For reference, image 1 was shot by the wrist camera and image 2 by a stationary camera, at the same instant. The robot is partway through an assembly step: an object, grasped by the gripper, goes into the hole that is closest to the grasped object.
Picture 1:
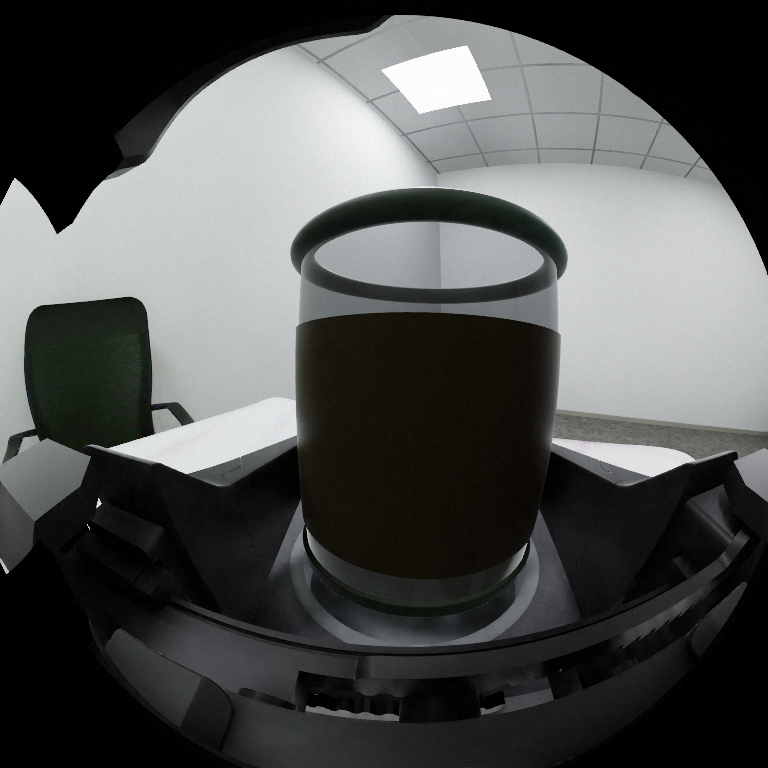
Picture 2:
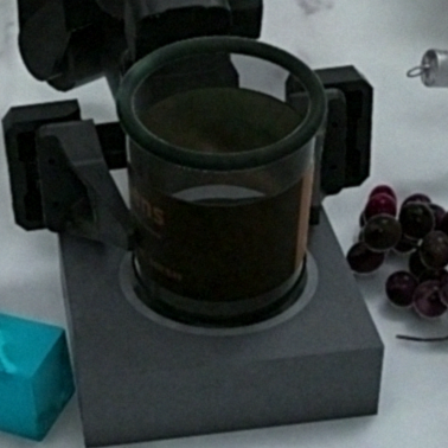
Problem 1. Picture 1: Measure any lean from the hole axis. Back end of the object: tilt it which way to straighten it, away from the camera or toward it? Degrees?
Toward the camera, 8°

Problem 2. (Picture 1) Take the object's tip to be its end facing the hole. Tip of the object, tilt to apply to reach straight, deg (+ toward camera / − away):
-8°

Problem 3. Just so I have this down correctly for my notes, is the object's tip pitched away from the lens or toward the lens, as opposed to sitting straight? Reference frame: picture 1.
Toward
